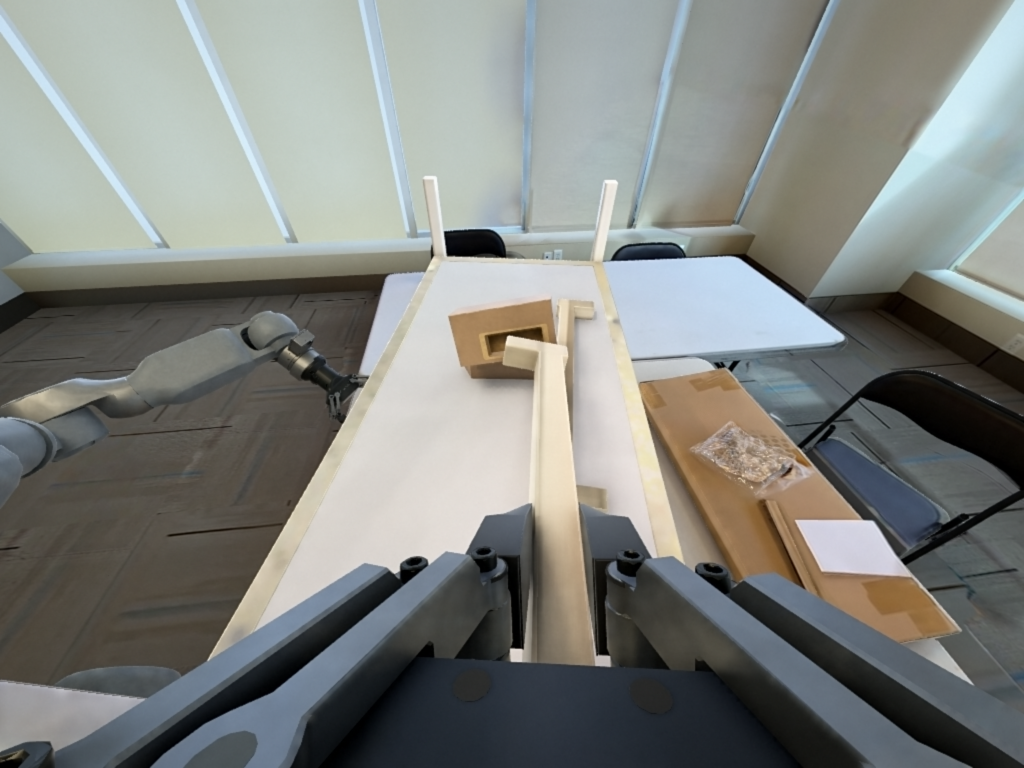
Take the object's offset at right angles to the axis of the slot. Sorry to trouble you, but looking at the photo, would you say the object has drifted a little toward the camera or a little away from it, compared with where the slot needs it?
toward

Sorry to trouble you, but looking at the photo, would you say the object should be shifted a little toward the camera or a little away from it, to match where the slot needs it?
away

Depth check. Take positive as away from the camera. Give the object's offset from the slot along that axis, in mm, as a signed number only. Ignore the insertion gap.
-3.9

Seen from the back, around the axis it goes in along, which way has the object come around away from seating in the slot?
Clockwise

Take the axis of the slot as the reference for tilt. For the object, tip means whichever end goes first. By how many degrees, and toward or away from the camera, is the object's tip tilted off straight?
7 degrees, toward the camera.

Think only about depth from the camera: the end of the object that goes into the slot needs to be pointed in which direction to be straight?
Away from the camera

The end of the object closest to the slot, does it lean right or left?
It leans left.

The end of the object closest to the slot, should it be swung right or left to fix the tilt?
It should be swung right.

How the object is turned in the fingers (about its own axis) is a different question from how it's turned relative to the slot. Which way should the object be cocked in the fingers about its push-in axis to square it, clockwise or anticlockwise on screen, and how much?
anticlockwise, 15°

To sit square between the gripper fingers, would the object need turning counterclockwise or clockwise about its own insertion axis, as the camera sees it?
Counterclockwise

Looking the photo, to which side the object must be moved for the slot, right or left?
Left
